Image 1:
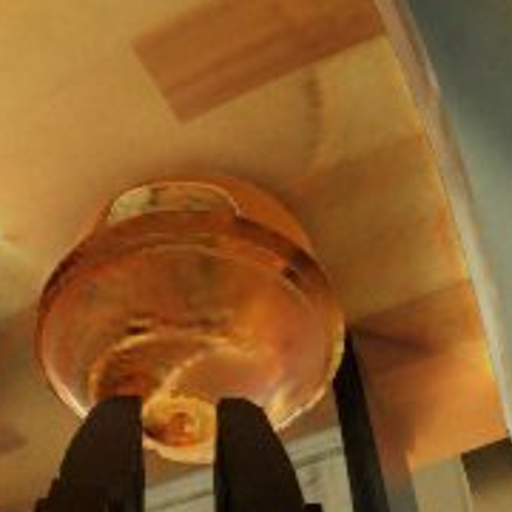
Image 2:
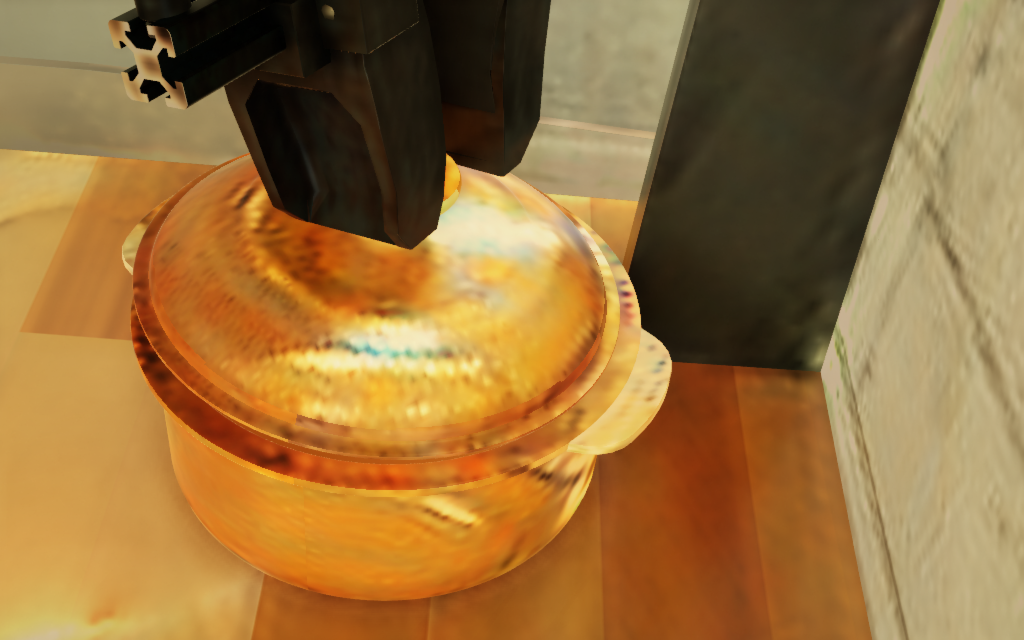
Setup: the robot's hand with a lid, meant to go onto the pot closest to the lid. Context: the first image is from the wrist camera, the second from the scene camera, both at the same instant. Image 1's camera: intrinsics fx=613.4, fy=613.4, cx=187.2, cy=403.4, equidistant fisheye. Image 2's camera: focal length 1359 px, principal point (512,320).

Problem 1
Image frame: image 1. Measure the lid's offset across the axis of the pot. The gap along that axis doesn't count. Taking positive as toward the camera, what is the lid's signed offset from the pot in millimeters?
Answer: +0.7 mm

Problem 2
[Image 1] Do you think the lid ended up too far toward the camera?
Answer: Yes

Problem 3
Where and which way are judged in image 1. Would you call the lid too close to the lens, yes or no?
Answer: Yes

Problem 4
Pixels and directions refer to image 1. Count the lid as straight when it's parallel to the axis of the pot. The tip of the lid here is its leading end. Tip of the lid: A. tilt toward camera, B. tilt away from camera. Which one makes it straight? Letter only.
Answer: B

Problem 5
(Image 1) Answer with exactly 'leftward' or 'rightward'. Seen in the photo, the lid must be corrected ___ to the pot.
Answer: rightward

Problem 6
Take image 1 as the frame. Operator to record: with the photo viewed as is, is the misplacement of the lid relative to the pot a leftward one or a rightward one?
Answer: Leftward

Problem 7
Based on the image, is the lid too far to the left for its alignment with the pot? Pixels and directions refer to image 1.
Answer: Yes

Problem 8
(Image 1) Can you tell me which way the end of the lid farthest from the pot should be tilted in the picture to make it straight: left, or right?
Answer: Left

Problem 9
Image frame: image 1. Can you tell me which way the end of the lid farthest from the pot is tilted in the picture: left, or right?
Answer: Right

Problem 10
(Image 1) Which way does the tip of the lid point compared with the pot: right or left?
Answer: Left
